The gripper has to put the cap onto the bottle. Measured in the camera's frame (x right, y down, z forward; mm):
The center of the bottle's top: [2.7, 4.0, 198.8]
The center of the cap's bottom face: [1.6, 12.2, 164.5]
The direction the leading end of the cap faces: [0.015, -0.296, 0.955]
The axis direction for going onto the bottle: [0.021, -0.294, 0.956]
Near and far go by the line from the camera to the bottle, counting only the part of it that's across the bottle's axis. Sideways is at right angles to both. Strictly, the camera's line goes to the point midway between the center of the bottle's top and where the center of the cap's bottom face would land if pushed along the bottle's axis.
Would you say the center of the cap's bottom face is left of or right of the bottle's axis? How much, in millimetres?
0 mm
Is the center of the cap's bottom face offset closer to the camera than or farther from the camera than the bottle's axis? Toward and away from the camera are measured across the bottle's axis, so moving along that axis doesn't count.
closer
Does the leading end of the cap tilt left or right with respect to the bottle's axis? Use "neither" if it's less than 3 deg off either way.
neither
